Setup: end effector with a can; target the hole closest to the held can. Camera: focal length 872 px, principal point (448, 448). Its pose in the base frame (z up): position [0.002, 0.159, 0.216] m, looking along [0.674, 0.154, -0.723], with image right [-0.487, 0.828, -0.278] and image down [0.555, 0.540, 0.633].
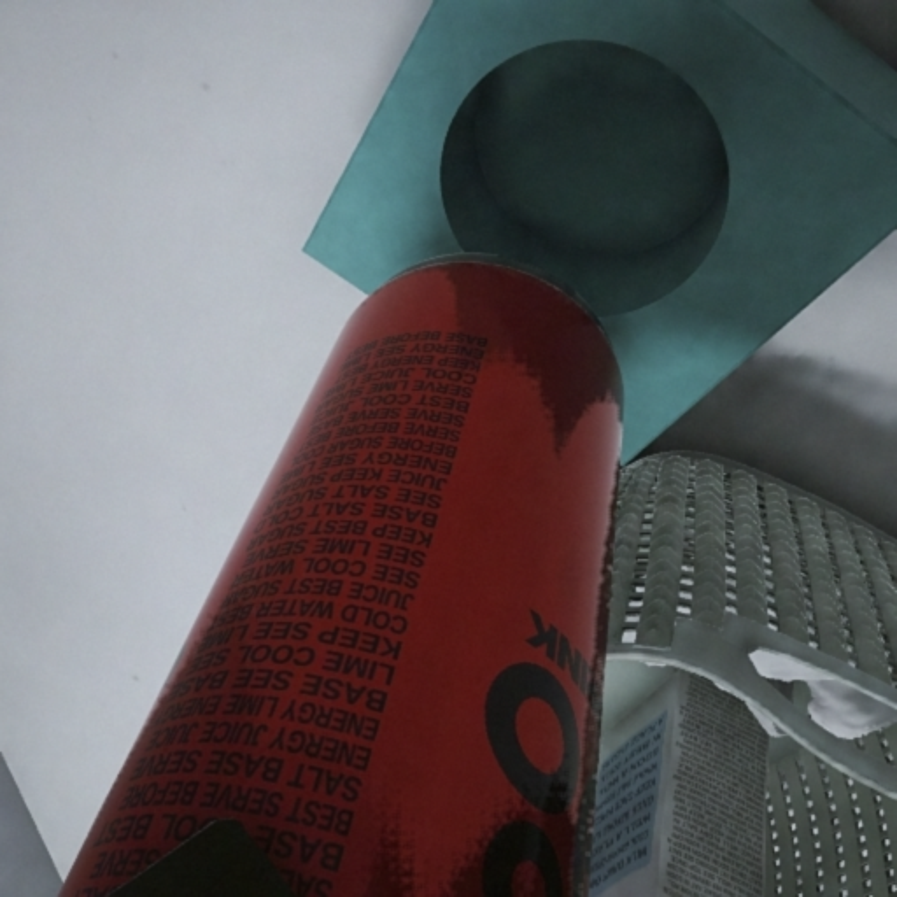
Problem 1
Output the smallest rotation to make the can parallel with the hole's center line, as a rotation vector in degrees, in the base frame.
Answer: [5, 2, 0]
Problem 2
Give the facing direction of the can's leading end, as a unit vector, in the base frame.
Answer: [0.03, -0.08, -1.00]
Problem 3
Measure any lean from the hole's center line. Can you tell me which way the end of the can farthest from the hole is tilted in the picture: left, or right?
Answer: Right
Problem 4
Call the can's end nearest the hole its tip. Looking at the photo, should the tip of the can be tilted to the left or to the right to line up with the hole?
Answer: To the right.
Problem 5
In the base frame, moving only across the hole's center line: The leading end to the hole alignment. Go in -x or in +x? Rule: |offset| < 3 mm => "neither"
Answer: -x
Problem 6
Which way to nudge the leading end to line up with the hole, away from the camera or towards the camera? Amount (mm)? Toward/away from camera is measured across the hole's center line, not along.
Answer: Towards, 29.4 mm
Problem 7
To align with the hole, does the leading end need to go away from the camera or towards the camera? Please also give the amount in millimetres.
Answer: Towards, 29.4 mm
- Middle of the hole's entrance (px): (578, 193)
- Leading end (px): (483, 367)
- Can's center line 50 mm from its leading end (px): (432, 550)
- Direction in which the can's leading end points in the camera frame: [0.19, -0.66, 0.73]
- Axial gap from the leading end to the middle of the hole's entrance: 26.5 mm
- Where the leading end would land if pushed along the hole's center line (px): (512, 300)
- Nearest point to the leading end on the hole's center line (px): (553, 255)
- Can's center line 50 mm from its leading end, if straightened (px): (405, 542)
